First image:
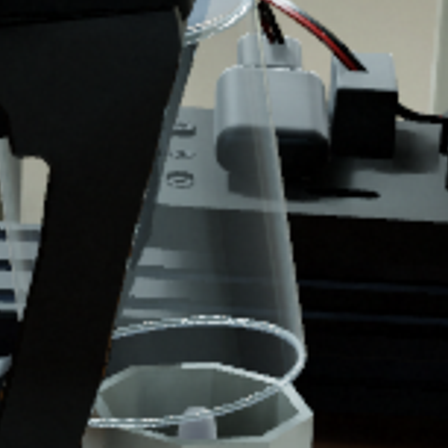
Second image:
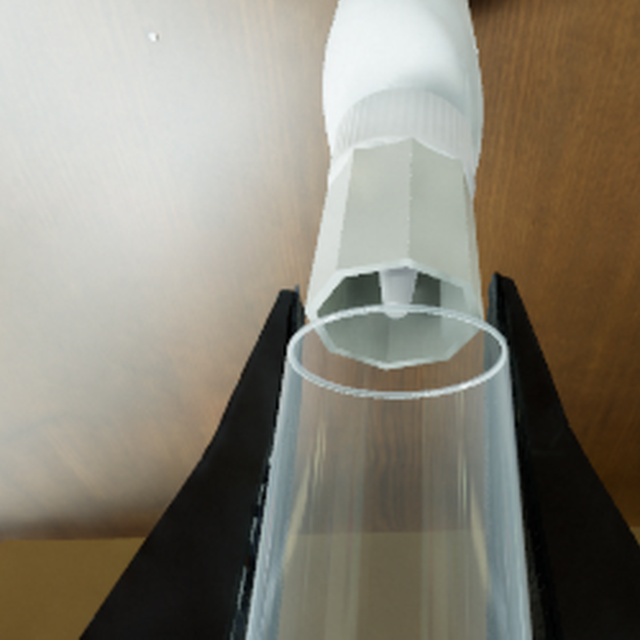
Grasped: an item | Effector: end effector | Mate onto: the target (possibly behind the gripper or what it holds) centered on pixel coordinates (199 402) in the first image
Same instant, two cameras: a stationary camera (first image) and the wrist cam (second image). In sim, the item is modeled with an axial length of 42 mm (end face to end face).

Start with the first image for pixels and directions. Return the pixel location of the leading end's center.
x=167, y=373
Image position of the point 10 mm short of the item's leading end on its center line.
x=156, y=289
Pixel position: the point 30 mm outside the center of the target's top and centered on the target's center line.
x=213, y=144
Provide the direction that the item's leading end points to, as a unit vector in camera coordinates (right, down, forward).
[0.12, 0.92, 0.37]
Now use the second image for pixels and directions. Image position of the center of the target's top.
x=396, y=318
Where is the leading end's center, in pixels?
x=399, y=355
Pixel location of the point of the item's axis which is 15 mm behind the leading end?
x=395, y=471
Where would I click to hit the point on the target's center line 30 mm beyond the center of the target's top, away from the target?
x=385, y=561
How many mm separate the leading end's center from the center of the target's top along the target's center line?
3.5 mm
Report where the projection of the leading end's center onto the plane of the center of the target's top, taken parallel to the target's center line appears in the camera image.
x=399, y=334
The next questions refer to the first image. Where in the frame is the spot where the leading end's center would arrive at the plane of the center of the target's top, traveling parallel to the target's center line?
x=166, y=402
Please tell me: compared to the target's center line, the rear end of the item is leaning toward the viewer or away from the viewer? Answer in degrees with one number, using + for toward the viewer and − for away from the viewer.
0
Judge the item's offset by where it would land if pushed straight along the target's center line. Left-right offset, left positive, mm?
3.7 mm
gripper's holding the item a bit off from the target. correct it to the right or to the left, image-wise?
to the right
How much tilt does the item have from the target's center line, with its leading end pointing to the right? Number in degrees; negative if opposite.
10
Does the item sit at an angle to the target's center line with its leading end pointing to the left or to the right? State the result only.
Right
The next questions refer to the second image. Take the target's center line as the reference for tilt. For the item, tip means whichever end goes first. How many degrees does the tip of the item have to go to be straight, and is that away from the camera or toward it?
10°, away from the camera
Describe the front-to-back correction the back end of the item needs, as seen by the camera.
Leaning toward the camera
